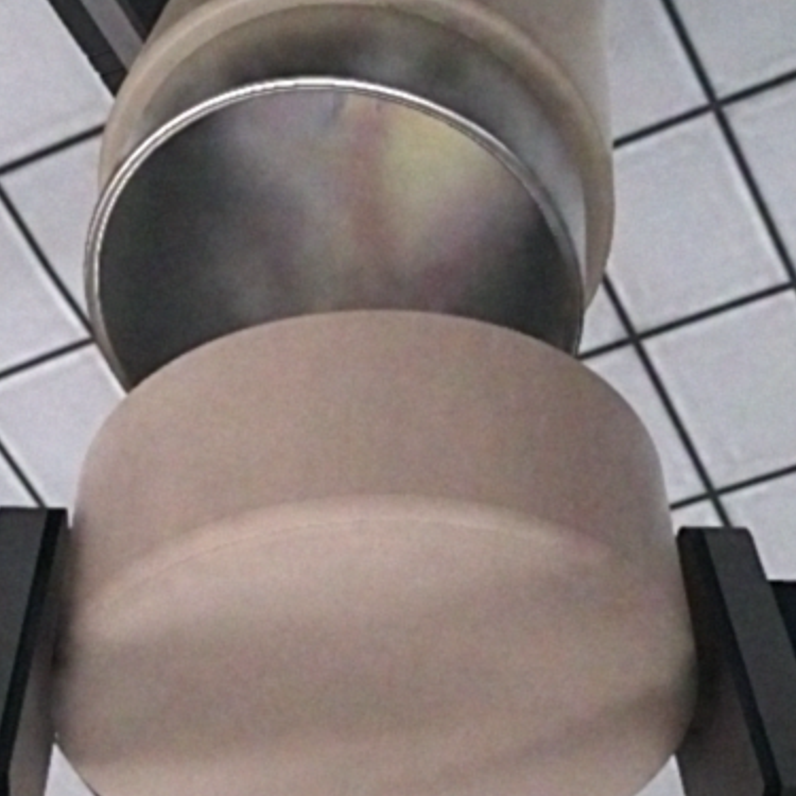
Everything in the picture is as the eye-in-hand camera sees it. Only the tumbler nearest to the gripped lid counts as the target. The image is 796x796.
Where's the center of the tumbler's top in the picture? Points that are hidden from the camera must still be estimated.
[330, 304]
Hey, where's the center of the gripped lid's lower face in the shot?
[371, 511]
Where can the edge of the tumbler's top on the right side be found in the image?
[581, 354]
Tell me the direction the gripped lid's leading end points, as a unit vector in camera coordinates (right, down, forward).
[-0.03, -0.63, 0.78]
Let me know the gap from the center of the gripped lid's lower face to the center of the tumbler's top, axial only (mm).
13.2
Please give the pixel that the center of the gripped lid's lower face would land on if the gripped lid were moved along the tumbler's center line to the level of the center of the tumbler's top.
[384, 437]
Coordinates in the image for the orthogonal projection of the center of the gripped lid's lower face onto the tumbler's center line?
[314, 373]
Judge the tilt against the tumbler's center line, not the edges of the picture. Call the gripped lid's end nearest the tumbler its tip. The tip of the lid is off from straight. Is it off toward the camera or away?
toward
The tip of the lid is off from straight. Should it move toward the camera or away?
away
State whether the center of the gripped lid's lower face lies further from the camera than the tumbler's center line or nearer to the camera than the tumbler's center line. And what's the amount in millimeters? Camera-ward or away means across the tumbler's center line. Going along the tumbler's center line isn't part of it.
16.5 mm further
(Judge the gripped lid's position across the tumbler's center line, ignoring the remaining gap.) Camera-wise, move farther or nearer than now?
Nearer
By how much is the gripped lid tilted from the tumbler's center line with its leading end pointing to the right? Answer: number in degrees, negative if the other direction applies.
-9
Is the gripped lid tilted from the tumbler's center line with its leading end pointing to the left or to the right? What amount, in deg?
9 degrees left
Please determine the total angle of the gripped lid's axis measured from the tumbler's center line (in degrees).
14
